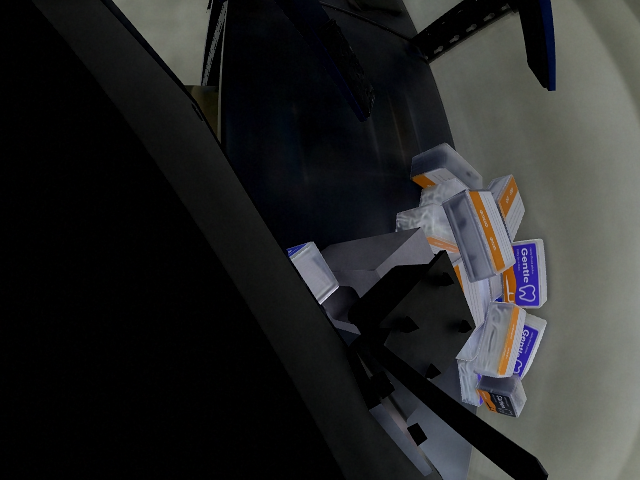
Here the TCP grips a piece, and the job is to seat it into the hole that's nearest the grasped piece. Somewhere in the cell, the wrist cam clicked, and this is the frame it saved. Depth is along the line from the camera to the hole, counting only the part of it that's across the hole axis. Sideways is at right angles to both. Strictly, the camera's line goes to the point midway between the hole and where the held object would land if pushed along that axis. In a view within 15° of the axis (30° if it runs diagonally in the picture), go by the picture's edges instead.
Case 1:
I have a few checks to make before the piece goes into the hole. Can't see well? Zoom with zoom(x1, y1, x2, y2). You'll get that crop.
zoom(170, 130, 420, 380)
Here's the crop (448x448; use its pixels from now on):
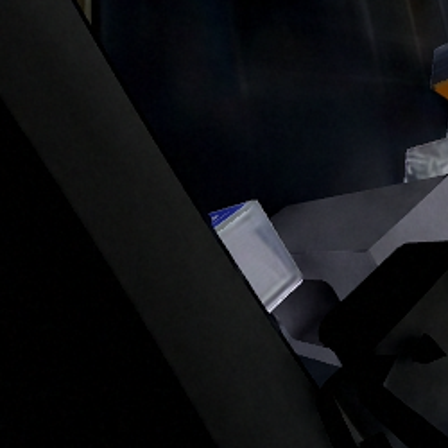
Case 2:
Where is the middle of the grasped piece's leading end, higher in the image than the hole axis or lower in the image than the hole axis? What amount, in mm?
Higher, 37.8 mm
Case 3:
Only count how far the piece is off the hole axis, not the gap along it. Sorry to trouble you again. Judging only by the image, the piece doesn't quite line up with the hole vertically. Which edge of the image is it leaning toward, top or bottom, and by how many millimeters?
Top, 37.8 mm
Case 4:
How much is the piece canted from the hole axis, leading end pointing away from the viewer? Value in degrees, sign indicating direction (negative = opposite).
5
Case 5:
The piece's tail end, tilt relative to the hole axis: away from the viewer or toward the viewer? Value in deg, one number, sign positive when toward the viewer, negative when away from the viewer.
5
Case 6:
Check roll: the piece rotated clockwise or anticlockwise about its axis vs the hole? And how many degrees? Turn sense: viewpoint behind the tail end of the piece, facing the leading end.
0 degrees
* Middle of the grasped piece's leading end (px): (245, 243)
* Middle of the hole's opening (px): (307, 314)
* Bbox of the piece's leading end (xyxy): [195, 197, 306, 278]
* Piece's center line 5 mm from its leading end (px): (236, 250)
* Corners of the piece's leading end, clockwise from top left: (195, 216), (259, 197), (306, 275), (234, 278)
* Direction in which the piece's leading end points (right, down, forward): [0.67, -0.51, 0.54]
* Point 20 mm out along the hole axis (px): (272, 345)
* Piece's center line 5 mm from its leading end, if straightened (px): (235, 250)
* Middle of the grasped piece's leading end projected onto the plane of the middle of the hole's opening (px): (254, 236)
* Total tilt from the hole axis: 6 degrees
